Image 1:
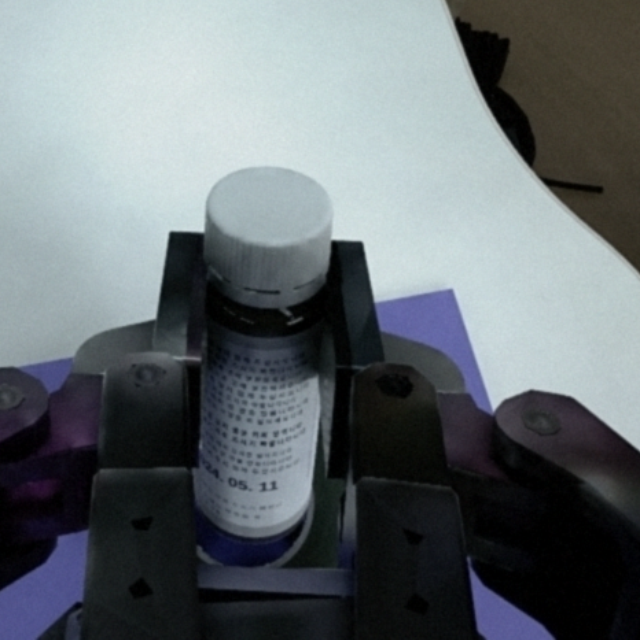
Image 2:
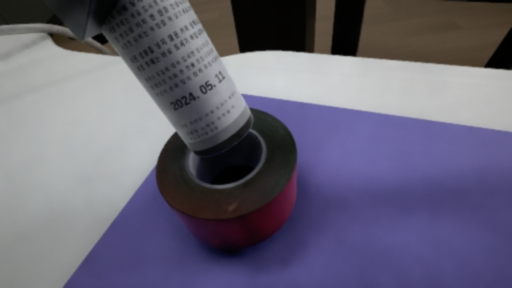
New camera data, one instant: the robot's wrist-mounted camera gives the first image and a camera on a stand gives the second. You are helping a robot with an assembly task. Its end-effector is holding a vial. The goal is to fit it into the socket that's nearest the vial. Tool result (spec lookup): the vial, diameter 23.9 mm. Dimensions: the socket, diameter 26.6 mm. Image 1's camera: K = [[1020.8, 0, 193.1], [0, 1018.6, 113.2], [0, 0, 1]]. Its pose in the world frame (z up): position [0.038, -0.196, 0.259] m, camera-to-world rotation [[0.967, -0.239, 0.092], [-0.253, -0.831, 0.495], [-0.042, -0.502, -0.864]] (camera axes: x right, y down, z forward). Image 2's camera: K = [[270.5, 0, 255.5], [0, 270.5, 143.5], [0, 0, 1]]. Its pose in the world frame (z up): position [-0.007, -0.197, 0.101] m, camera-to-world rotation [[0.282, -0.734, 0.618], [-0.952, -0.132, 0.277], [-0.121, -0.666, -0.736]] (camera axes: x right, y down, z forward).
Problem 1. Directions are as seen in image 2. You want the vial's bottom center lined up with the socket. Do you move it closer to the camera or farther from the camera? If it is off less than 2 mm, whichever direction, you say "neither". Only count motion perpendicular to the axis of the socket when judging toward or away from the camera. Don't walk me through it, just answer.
neither
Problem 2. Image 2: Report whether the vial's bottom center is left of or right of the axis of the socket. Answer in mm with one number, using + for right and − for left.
2
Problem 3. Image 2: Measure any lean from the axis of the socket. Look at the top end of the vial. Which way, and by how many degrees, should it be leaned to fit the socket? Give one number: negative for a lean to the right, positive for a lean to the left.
-15°
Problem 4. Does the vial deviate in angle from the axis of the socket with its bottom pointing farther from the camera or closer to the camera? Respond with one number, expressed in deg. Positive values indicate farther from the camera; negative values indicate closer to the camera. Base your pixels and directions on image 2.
-22
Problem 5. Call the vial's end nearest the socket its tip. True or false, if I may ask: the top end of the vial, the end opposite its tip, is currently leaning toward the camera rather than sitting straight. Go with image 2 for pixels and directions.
False
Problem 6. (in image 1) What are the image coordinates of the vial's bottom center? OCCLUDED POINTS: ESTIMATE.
x=251, y=496
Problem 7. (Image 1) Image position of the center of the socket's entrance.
x=244, y=499
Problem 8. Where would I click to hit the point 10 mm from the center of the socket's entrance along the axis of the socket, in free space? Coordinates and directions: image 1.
x=244, y=490
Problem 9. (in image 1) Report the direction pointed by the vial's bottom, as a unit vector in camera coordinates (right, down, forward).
[-0.01, 0.83, 0.56]
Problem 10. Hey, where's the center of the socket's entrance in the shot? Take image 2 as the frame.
x=225, y=153
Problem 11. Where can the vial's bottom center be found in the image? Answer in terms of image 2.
x=224, y=136
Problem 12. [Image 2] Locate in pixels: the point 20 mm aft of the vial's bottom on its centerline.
x=191, y=85
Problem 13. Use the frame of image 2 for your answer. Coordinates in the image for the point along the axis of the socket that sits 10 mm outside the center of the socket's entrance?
x=219, y=134
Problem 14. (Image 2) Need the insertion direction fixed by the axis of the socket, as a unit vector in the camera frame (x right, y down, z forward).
[0.12, 0.67, 0.74]
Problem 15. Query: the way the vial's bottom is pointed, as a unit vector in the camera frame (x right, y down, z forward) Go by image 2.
[0.46, 0.77, 0.45]
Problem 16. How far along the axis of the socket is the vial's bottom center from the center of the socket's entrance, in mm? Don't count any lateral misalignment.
8 mm
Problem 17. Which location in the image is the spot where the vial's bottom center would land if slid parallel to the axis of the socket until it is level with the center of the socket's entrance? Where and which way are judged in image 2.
x=229, y=151
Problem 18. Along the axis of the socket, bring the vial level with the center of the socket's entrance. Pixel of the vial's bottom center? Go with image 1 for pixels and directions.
x=251, y=502
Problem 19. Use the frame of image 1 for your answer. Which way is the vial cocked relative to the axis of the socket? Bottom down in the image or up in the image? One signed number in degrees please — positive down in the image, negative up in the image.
26
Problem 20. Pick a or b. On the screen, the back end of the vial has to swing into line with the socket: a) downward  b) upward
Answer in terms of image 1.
a
